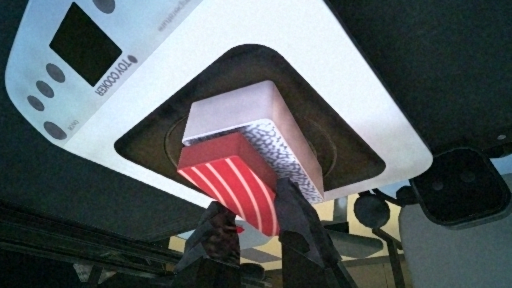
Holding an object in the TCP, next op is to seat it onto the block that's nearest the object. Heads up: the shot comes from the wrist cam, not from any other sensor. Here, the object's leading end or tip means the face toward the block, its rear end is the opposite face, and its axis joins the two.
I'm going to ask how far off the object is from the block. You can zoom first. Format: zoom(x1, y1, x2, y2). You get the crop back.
zoom(100, 20, 360, 280)
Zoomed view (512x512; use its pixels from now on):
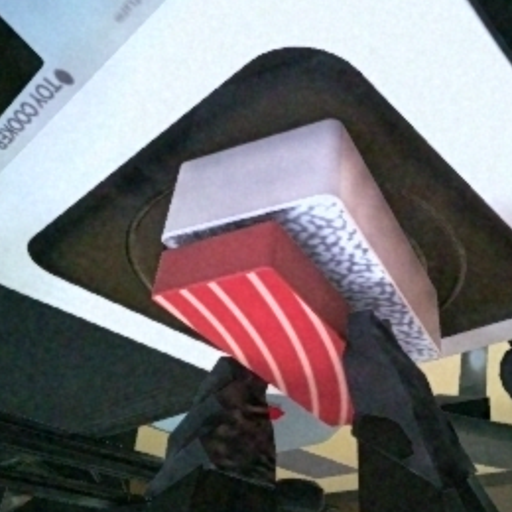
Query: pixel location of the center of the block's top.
(321, 309)
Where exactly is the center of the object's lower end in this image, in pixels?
(310, 325)
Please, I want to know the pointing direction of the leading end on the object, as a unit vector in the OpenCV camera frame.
[0.05, -0.81, 0.59]
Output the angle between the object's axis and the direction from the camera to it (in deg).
63
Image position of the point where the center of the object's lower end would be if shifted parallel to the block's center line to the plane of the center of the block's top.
(310, 313)
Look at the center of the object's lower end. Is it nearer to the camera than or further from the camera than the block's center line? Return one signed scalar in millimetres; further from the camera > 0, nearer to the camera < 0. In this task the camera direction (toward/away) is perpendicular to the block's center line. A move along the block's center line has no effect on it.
2.4
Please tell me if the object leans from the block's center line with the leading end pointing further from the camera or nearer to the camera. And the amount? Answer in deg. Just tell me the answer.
1° further
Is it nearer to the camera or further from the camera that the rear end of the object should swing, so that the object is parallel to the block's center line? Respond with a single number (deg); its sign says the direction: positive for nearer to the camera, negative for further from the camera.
-1
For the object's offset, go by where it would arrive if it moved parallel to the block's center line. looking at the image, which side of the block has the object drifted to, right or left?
left
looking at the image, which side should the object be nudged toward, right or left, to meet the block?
right
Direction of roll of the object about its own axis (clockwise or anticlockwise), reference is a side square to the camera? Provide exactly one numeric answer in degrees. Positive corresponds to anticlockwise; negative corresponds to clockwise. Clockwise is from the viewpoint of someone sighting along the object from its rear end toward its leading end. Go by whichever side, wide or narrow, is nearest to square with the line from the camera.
28
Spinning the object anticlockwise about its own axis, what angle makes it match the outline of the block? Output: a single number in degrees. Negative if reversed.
-1
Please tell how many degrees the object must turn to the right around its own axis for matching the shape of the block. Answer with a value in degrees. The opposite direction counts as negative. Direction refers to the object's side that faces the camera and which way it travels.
1
